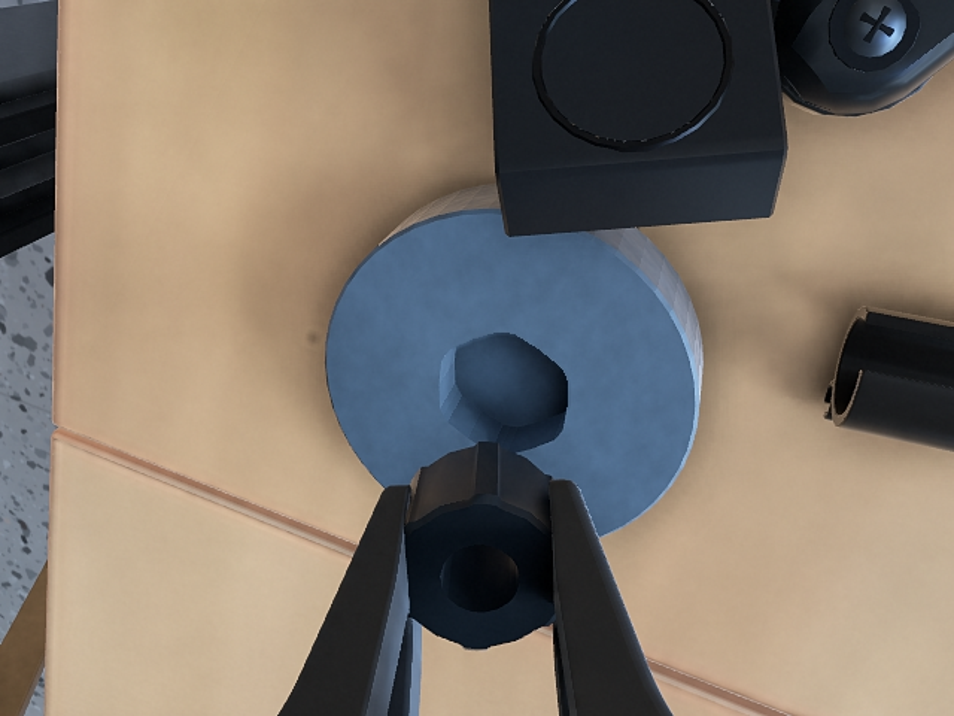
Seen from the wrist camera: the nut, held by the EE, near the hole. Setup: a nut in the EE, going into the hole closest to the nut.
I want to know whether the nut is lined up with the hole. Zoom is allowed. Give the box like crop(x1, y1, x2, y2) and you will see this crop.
crop(340, 210, 820, 690)
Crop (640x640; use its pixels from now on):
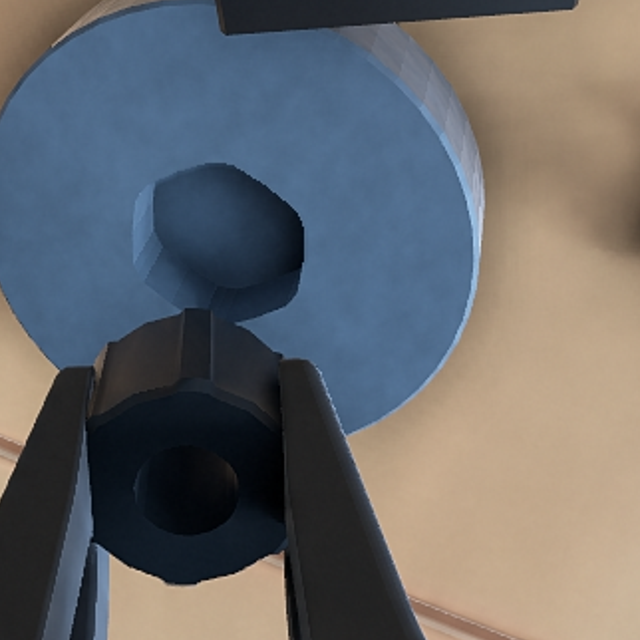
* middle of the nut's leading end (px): (191, 400)
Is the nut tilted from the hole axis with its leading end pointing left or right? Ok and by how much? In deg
left, 10°
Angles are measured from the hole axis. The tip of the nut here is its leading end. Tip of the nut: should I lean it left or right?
Right.
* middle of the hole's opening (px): (216, 246)
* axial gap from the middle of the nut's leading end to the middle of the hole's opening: 30.9 mm
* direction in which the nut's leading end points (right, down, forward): [0.03, -0.35, 0.94]
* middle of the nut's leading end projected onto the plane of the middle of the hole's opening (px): (253, 253)
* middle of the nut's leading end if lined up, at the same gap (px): (146, 390)
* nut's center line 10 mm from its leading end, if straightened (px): (165, 462)
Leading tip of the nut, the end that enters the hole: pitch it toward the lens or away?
Toward the lens
